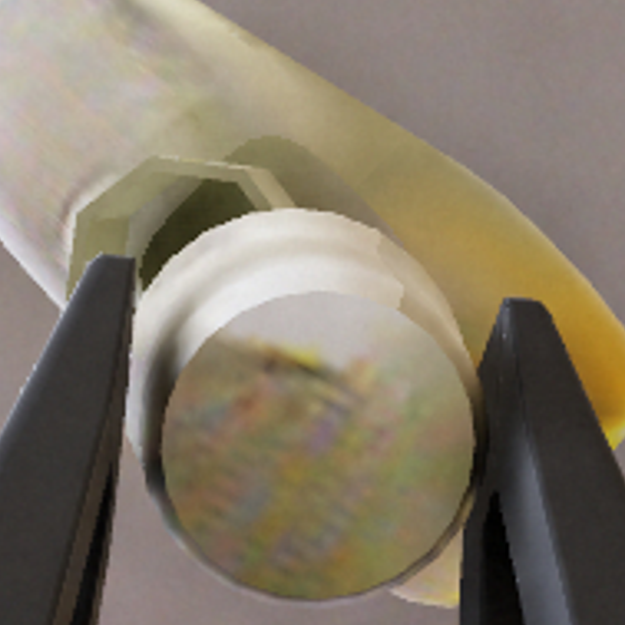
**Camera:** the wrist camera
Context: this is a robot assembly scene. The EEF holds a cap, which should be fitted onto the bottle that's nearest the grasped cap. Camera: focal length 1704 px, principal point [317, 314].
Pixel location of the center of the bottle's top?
[182, 276]
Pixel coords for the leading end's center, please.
[292, 377]
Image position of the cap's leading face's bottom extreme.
[291, 542]
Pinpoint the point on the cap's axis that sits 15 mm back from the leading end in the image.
[306, 413]
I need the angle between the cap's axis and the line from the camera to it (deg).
12
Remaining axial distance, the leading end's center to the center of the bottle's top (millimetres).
Hard to tell when looking along the axis: about 12 to 29 mm. A side view would help.
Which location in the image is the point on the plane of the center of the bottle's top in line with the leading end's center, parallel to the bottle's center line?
[311, 354]
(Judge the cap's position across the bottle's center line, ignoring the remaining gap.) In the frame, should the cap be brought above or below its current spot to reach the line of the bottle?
Above
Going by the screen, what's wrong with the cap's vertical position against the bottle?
It's low
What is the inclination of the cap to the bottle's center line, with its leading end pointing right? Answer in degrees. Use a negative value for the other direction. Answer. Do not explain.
-10
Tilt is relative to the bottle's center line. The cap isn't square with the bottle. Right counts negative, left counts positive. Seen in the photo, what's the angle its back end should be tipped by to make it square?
10°
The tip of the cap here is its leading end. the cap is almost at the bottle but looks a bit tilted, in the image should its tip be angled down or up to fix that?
its tip should be angled down.
